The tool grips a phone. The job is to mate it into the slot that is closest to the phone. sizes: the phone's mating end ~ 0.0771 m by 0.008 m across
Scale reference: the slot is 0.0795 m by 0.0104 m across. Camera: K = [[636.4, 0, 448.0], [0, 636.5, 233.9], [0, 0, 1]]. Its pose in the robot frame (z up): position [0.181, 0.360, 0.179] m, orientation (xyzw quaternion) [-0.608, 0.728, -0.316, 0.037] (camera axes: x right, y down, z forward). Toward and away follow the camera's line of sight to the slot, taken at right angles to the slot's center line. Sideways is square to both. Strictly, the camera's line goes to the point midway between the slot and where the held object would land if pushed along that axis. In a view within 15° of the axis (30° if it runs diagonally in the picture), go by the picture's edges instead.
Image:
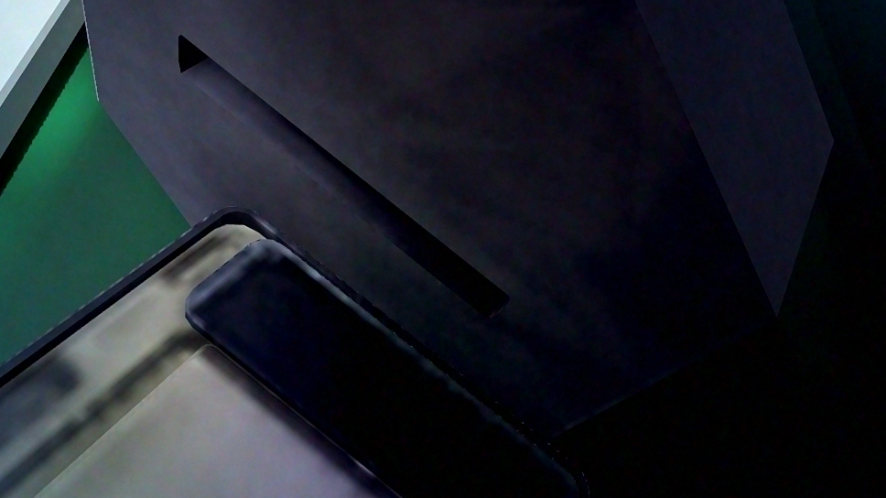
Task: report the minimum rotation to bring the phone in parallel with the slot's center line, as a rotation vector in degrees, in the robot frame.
[-5, -4, -1]
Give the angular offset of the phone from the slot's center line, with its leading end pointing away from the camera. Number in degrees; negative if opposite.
7
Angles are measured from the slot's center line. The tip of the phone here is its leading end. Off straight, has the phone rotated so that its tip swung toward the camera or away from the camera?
Away from the camera
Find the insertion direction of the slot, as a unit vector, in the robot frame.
[0.64, -0.77, 0.00]
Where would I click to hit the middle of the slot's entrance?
[336, 178]
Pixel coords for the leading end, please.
[406, 344]
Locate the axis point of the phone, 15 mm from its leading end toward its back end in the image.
[355, 408]
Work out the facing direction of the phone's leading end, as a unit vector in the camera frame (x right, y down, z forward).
[0.48, -0.55, 0.69]
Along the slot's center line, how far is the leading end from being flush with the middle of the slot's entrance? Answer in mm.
17.3 mm
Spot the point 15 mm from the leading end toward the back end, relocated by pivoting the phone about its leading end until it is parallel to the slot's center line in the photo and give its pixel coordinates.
[352, 411]
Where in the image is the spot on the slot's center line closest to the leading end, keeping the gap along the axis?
[272, 233]
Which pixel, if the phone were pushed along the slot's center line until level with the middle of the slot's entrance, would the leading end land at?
[459, 279]
